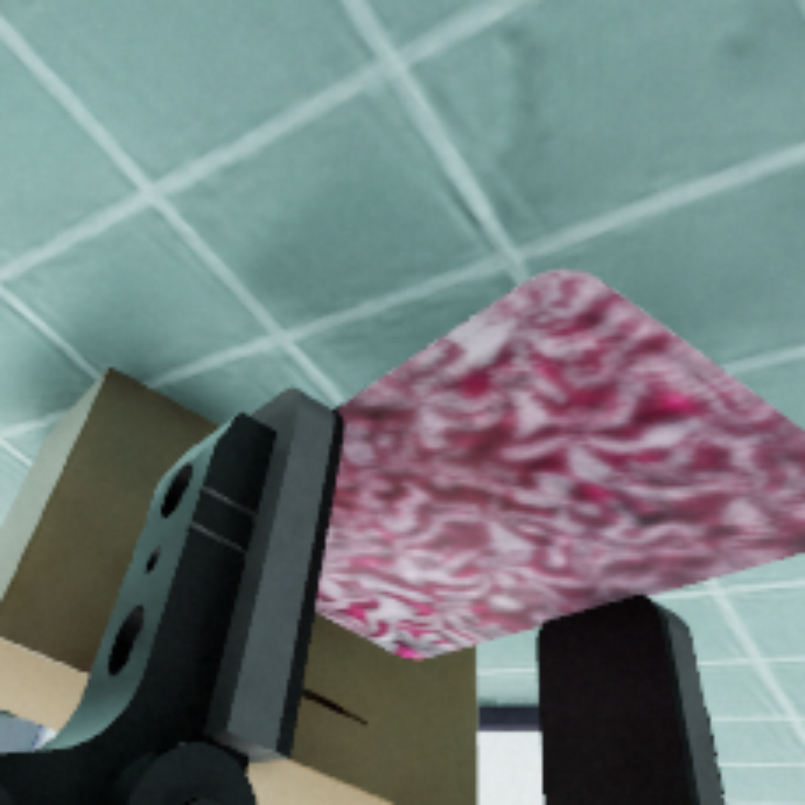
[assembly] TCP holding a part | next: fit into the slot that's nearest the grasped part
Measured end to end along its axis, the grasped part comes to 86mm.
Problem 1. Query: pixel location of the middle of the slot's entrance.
[250, 667]

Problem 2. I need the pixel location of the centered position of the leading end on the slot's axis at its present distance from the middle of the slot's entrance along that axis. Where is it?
[315, 644]

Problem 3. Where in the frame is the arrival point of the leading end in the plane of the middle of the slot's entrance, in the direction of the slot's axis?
[226, 625]

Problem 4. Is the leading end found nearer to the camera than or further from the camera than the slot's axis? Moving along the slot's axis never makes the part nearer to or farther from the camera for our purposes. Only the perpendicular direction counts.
nearer

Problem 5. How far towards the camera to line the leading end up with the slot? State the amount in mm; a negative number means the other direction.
-2.8

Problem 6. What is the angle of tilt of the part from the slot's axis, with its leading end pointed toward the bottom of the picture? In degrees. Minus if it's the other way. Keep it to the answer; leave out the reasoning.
-1

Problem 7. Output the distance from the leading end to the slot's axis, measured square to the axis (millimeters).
8.8 mm

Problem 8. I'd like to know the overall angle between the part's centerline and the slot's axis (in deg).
1°
